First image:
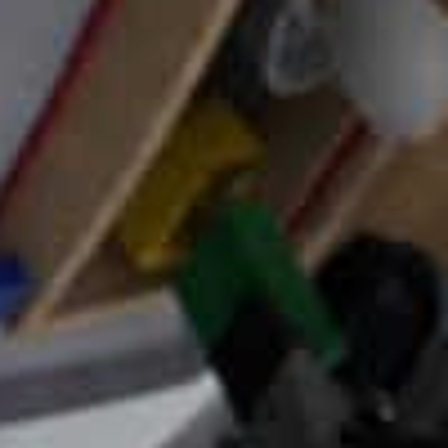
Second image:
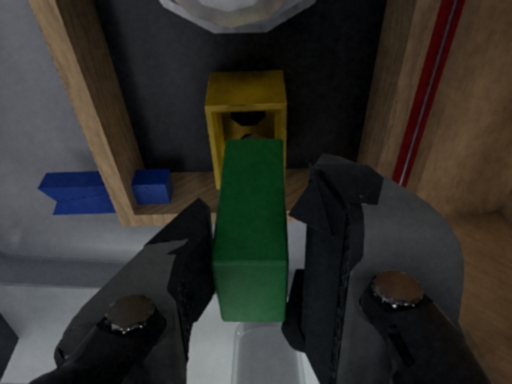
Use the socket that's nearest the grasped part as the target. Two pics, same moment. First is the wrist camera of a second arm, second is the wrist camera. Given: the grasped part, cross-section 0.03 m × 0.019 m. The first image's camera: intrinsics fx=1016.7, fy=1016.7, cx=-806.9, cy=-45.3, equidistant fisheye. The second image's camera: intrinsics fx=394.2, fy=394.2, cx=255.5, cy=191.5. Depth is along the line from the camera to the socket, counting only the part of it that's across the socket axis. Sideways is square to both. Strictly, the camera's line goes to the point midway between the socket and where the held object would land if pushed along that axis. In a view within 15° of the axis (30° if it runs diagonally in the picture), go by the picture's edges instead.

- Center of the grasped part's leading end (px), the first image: [205, 219]
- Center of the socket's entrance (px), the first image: [202, 212]
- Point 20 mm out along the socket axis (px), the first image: [238, 269]
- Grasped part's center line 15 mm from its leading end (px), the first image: [230, 262]
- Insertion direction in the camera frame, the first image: [0.07, -0.57, 0.82]
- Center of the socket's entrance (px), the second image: [248, 150]
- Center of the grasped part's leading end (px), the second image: [255, 157]
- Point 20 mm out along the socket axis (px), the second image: [248, 189]
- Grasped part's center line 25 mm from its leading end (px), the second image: [254, 207]
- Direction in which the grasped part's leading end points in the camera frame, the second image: [0.02, -0.70, 0.71]
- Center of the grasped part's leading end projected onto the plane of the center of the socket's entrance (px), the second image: [255, 155]
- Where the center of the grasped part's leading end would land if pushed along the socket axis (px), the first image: [203, 217]

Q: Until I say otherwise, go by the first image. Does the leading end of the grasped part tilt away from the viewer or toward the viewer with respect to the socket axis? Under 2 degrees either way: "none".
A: none

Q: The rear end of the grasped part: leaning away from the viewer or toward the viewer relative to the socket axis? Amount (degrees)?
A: 1 degree toward

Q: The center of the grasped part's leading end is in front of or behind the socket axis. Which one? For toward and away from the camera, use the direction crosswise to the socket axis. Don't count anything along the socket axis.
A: Behind

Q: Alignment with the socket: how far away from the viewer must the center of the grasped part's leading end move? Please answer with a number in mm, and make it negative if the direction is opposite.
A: -3

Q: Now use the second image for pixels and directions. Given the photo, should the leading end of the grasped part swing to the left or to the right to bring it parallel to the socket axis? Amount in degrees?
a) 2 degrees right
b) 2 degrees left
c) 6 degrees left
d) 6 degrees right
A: b

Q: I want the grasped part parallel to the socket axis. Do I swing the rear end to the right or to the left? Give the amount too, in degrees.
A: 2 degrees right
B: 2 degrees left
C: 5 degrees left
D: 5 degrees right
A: A

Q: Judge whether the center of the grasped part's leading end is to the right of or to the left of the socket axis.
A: Right

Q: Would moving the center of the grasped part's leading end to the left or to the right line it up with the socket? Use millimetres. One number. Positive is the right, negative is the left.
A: -3
